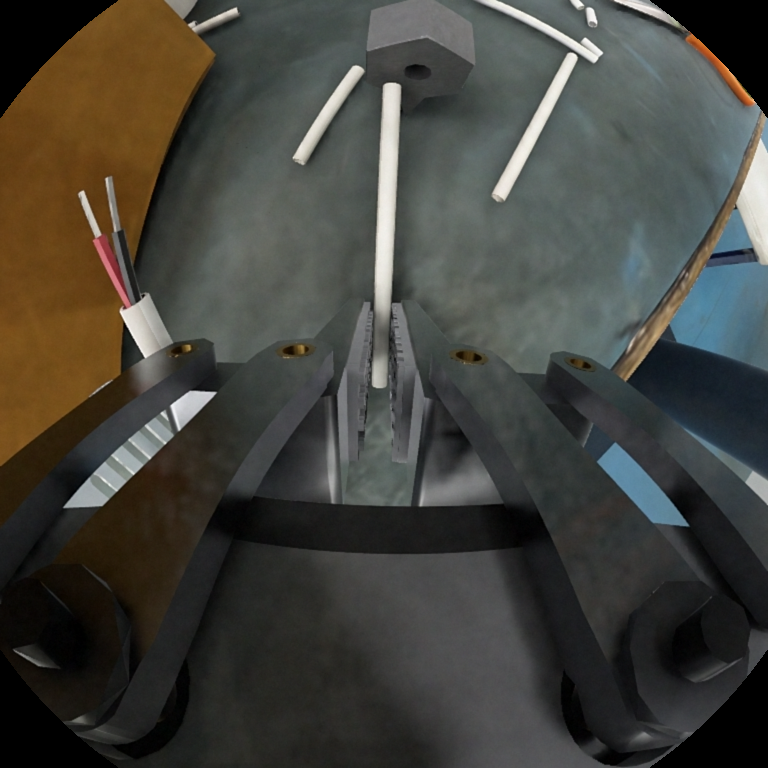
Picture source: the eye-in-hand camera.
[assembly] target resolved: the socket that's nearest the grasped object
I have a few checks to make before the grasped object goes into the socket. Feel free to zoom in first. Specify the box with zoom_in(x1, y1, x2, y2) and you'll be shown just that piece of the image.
zoom_in(320, 50, 460, 190)
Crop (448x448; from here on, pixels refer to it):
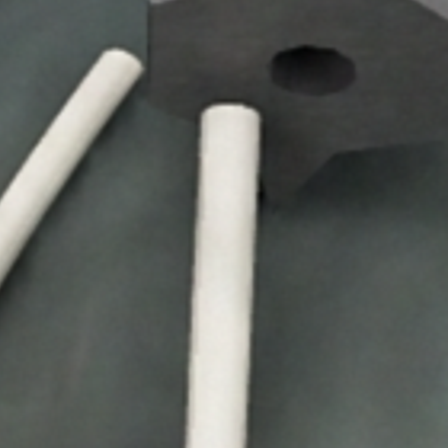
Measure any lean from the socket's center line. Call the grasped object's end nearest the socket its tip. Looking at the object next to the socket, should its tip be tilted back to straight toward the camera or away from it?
Its tip should be tilted back away from the camera.
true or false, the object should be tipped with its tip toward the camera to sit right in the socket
false
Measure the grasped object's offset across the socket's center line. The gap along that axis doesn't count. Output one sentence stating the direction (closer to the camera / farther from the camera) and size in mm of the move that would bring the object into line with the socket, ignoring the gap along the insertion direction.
Move it 3 mm closer to the camera.
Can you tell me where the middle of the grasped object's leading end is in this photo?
(231, 116)
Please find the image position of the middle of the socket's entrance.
(311, 71)
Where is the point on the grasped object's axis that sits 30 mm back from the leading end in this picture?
(218, 393)
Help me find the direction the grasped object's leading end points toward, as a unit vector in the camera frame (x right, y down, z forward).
[0.04, -0.88, -0.47]
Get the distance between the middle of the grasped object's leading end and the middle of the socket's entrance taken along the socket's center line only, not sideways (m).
0.004 m
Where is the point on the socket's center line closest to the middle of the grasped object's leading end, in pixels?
(311, 101)
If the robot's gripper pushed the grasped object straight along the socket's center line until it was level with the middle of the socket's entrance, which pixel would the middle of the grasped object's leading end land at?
(232, 86)
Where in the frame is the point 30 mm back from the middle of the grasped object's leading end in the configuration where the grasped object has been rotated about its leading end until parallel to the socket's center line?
(216, 376)
